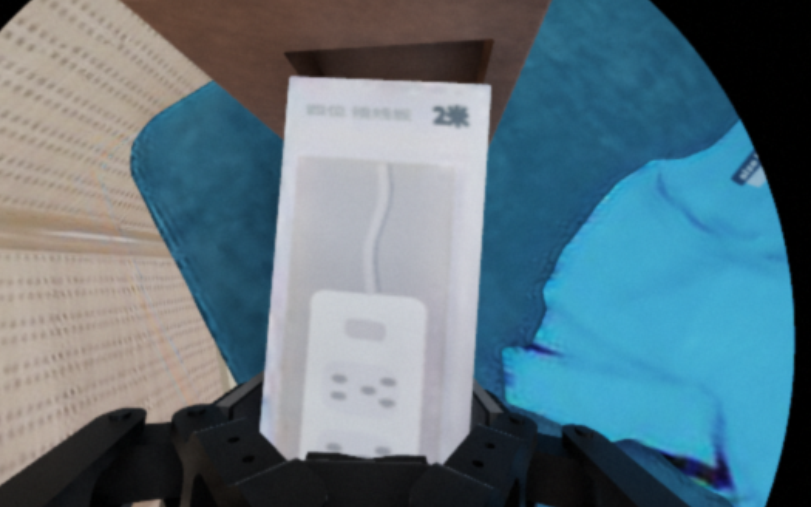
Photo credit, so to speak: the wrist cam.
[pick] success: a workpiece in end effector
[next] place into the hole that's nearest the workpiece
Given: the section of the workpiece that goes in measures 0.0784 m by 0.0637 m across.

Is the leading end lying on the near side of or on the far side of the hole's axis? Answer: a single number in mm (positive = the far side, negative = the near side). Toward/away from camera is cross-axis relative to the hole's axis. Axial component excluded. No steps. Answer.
-1.0

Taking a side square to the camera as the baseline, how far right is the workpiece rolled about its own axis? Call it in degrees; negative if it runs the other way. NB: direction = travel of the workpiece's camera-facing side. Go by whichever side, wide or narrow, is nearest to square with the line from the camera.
-5

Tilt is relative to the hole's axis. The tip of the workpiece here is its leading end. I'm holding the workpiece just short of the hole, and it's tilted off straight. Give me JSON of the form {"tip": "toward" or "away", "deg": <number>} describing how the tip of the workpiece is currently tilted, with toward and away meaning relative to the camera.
{"tip": "toward", "deg": 6}

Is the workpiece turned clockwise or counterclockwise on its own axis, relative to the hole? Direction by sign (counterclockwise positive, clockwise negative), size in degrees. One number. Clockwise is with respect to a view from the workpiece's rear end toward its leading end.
-5

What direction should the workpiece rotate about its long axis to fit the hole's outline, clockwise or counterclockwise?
counterclockwise

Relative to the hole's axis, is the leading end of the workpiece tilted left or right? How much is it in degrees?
1° right

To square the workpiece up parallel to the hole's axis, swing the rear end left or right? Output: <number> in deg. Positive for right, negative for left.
1

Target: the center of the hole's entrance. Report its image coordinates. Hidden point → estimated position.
(394, 95)

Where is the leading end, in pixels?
(392, 111)

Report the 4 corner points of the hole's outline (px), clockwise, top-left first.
(282, 51), (494, 38), (472, 125), (335, 128)

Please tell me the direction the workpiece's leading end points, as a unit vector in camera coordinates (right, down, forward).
[0.08, -1.00, 0.03]

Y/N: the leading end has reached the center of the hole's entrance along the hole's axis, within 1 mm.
no

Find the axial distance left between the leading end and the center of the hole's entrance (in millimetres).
9.5

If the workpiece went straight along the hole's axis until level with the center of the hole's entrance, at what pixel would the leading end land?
(393, 93)
